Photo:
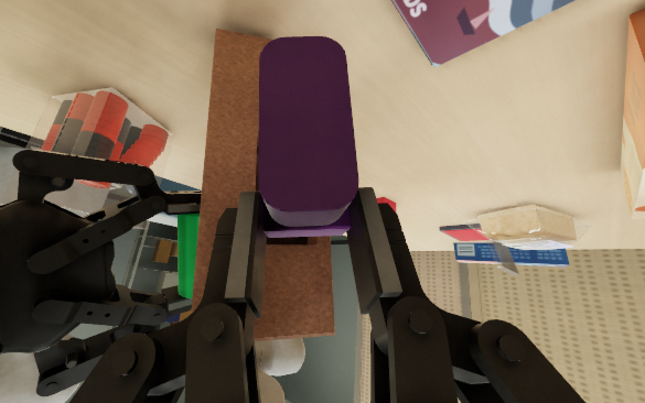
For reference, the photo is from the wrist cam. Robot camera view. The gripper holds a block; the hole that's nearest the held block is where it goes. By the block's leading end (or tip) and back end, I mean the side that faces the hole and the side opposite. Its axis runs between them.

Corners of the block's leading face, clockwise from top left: [267, 109], [333, 107], [343, 235], [267, 238]
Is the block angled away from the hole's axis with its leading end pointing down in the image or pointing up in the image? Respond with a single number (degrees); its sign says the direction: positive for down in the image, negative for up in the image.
0
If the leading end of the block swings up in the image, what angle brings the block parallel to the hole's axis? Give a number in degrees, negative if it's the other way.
0
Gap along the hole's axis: 25.6 mm
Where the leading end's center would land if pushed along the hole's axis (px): [290, 186]
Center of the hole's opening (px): [286, 186]
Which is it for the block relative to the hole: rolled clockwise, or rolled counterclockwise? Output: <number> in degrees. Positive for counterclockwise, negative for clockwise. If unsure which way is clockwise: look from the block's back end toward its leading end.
1
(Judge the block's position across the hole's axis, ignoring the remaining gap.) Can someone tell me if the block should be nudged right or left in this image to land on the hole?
It should be nudged left.
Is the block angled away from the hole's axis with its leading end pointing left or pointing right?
Right
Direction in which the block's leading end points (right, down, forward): [0.00, 0.27, 0.96]
